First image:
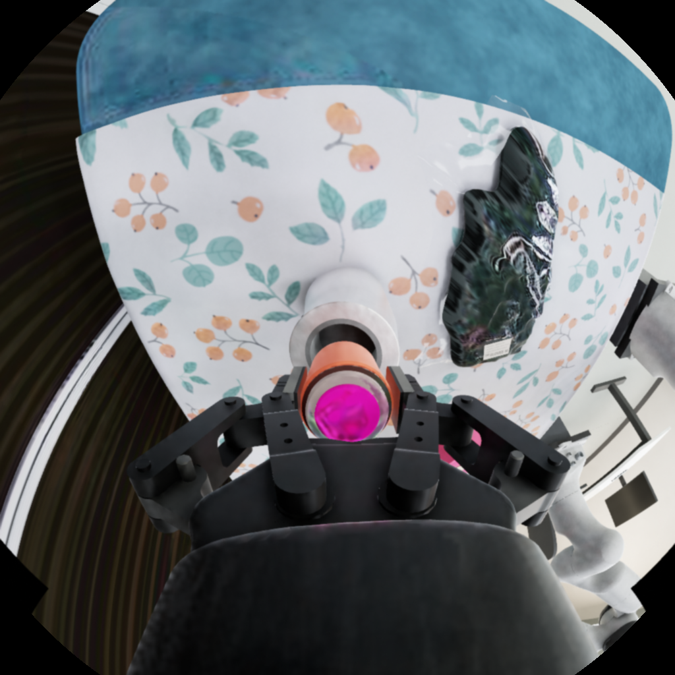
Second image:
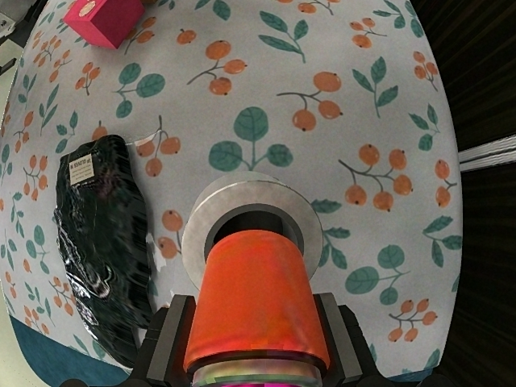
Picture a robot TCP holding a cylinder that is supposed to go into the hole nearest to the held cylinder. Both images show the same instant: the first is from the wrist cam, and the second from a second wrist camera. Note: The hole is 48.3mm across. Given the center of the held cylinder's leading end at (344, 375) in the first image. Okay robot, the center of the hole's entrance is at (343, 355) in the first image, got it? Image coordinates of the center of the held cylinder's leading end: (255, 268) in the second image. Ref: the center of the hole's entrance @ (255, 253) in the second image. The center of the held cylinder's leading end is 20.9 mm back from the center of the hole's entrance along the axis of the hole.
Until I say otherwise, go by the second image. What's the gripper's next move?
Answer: Tilt the cylinder's tail end 11° right and 11° toward the camera, pivoting on its leading end. Shift the cylinder 2.6 mm right and 3.6 mm away from the camera. Then slide it straight in.
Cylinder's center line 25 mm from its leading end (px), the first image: (344, 388)
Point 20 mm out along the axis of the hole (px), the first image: (339, 370)
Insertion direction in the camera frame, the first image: [0.15, -0.41, 0.90]
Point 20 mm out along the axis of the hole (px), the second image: (262, 272)
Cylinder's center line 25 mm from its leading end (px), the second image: (256, 313)
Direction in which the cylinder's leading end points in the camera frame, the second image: [-0.03, -0.43, 0.90]
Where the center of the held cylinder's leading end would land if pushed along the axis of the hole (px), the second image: (249, 249)
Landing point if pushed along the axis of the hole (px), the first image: (347, 359)

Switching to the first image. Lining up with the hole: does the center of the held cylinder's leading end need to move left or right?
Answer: Left

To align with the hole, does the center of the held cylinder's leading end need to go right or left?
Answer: Left
